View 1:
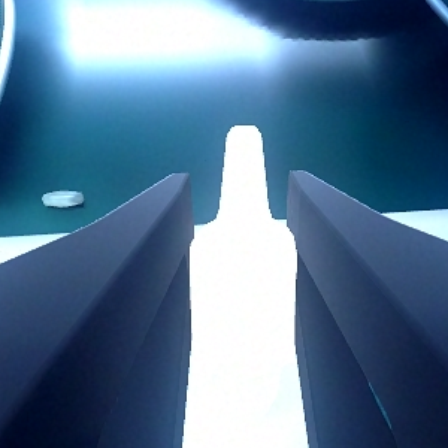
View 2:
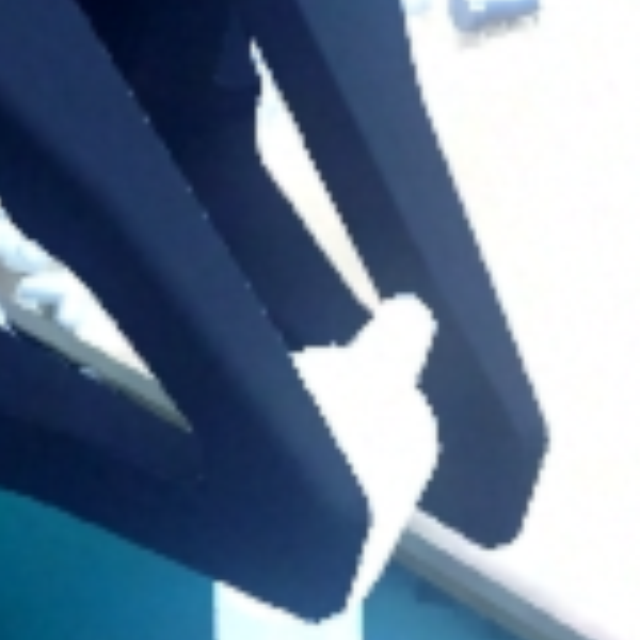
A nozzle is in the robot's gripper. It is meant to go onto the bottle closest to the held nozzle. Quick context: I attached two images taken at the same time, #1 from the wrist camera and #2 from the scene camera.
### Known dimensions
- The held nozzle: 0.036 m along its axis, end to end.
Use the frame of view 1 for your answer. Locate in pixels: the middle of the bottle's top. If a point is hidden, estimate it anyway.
[243, 355]
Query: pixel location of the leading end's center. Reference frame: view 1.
[243, 344]
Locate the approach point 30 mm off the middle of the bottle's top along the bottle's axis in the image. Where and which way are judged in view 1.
[245, 261]
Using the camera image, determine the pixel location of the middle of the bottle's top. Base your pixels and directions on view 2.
[288, 580]
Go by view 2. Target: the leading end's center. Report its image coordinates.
[287, 536]
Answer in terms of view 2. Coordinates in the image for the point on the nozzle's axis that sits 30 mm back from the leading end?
[399, 355]
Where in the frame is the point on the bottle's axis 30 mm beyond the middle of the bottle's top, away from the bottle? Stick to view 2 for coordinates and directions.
[282, 286]
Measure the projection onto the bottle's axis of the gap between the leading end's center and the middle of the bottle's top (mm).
4.5 mm
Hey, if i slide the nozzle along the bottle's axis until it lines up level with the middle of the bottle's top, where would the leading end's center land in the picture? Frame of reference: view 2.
[288, 580]
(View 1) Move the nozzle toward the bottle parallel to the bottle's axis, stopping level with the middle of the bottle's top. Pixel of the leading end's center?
[243, 355]
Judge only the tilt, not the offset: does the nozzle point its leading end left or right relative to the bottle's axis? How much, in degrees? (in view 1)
Right, 3°
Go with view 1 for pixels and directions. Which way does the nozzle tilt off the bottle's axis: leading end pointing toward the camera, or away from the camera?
Toward
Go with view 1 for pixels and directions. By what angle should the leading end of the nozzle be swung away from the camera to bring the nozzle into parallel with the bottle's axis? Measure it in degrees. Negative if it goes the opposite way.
31
